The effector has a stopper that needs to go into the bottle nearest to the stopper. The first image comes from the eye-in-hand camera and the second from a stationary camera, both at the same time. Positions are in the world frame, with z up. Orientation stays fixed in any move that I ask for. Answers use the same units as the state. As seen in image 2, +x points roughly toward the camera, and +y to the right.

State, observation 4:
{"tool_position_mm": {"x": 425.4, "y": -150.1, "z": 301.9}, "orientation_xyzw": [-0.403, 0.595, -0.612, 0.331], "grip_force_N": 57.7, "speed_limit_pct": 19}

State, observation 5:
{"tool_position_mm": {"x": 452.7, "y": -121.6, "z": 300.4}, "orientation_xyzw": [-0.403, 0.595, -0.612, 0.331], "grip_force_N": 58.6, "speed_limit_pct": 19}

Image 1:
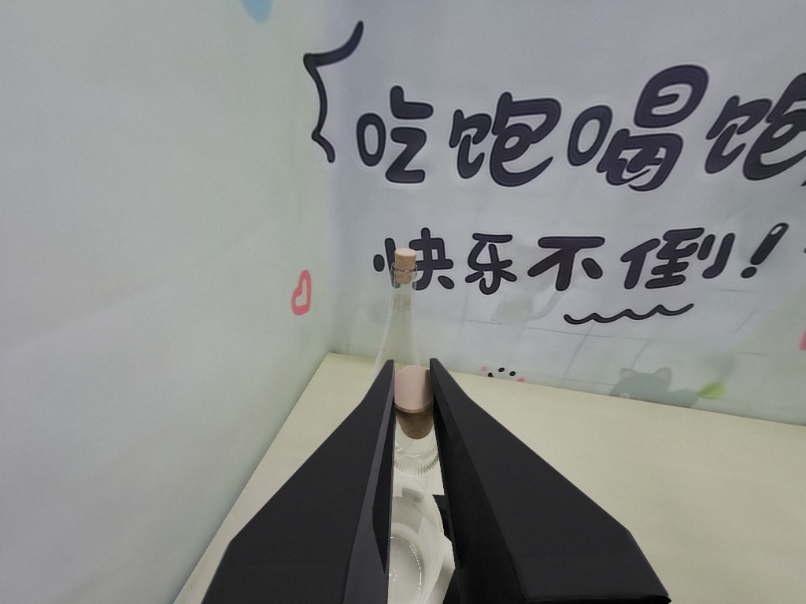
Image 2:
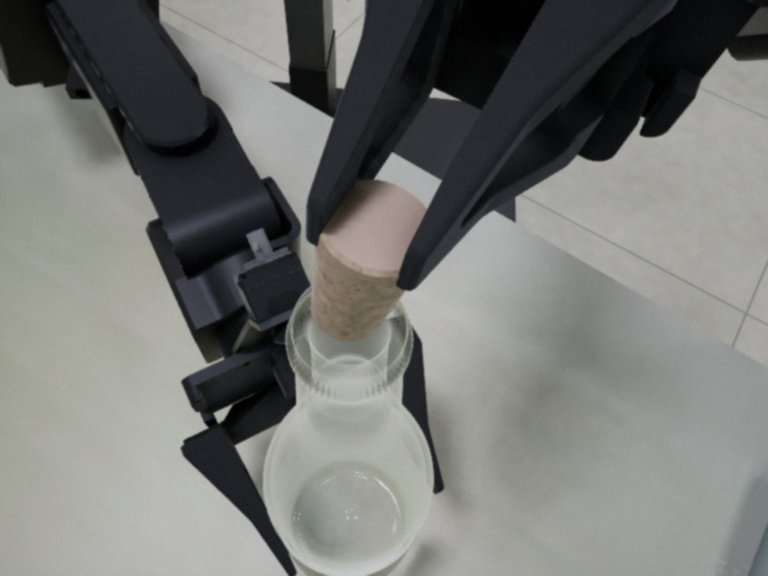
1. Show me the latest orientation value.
[-0.403, 0.595, -0.612, 0.331]

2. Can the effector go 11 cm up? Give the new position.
{"x": 452.7, "y": -121.6, "z": 410.4}

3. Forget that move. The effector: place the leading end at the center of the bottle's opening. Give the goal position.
{"x": 452.6, "y": -120.9, "z": 294.9}

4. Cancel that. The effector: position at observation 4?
{"x": 425.4, "y": -150.1, "z": 301.9}
